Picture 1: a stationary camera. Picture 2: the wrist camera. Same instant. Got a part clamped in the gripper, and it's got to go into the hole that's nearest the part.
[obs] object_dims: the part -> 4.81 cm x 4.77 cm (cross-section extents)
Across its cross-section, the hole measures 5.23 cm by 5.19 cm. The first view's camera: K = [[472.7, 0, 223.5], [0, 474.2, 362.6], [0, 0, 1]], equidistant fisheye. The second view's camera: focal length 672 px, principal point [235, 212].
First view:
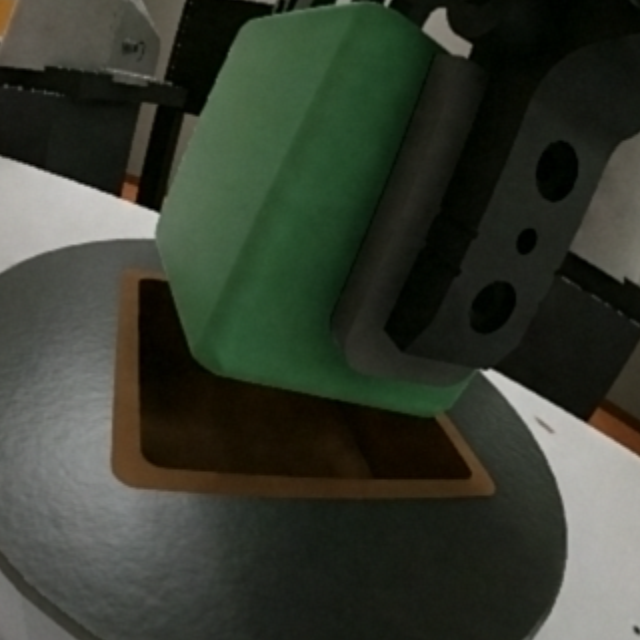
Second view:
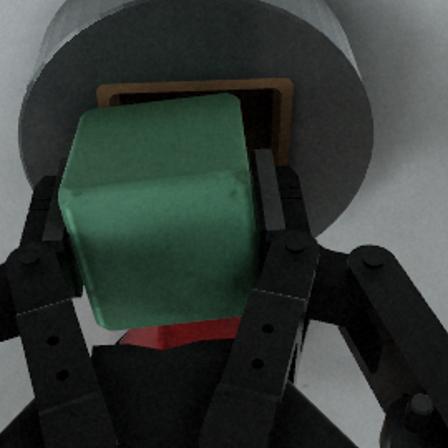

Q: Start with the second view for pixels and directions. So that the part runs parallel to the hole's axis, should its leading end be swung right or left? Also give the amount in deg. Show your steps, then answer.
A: Leading end at [171, 166]
30 mm back along its center line: [169, 220]
If it were straight, that would be at [170, 232]
The difference has a component of 1.1 px left
At about 3.52 px/mm, that's 1.1 / 3.52 = 0.3 mm
Its rear end leans asin(0.3 / 30) = 1° that way, so its leading end points right
Answer: left, 1°
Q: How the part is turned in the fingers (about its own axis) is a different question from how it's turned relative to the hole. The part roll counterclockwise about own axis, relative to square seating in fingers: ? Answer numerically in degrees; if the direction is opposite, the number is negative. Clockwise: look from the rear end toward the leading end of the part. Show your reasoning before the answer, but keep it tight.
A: Across its leading end, its midline runs from [98, 175] to [245, 157]
Square in the fingers, that would run from [97, 169] to [245, 164]
So it's rolled about 6° counterclockwise
Answer: 6
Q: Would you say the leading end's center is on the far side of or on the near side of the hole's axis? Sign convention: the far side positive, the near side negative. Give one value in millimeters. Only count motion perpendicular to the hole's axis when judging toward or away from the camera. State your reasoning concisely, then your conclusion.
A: The second view: leading end at [171, 166], hole at [199, 159]
The first view: leading end at [287, 322], hole at [291, 365]
Let g be the gap along the axis, d the offset away from the second view's camera, and s the offset to the right in the second view
s ≈ -8.8 mm
In the second view it looks 2.0 mm out along the axis: 0.62 g + 0.78 d + 0.03 s = 2.0
In the first view it looks 7.1 mm out along the axis: 0.88 g - 0.2 d - 0.44 s = 7.1
Solving: g = 3.7 mm, d = 0.0 mm
Answer: 0.0
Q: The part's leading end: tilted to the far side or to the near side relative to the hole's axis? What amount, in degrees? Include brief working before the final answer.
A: If it were straight, the part would be seen about 39° from end-on
It's seen about 31° from end-on
Its rear end leans 39 - 31 = 8° to the near side, so its leading end points to the far side
Answer: far side, 8°
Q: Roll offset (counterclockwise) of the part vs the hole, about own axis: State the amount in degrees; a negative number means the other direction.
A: 5
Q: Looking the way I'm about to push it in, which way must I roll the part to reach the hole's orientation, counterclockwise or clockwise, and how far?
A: Clockwise, 5°.
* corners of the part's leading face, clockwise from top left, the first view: [150, 236], [333, 295], [440, 425], [191, 376]
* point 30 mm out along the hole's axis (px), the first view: [355, 198]
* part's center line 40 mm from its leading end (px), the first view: [392, 122]
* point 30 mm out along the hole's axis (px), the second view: [200, 223]
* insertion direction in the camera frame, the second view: [-0.06, -0.68, 0.73]
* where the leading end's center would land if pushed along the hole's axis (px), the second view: [172, 159]
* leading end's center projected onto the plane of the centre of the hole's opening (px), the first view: [281, 339]
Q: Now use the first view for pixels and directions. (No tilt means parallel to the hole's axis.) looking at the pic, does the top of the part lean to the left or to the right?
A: right
